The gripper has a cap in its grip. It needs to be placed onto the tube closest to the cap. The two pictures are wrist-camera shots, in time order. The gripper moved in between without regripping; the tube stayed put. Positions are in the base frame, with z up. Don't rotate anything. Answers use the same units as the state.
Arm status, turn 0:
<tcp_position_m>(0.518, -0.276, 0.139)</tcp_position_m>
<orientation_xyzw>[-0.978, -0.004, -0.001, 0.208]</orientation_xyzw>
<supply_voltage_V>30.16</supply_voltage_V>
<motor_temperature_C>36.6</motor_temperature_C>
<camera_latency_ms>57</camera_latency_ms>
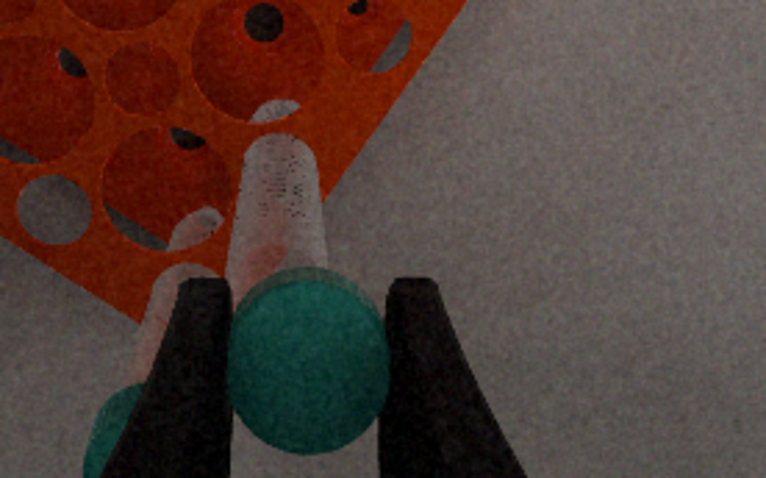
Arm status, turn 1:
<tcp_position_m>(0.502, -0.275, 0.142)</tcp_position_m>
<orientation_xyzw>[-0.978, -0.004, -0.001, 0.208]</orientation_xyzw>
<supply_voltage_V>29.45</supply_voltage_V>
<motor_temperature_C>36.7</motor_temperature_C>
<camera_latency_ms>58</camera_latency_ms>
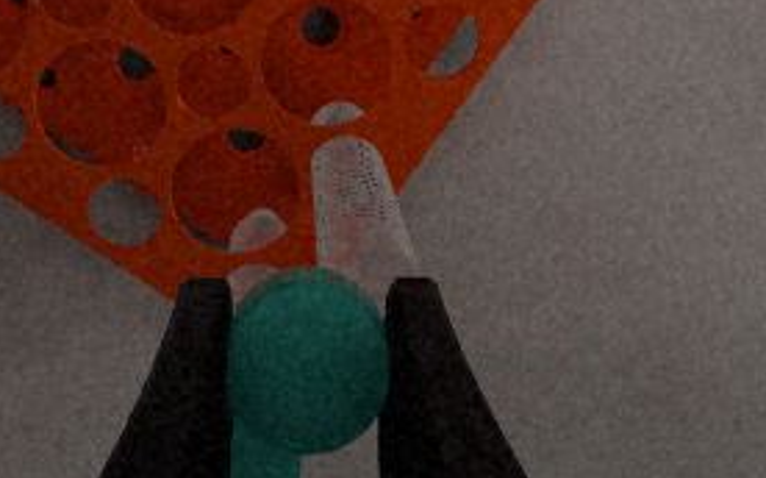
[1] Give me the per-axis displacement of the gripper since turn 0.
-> (-0.016, 0.001, 0.003)

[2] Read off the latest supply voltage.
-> 29.45 V

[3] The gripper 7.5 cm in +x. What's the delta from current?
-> (0.075, 0.000, 0.000)
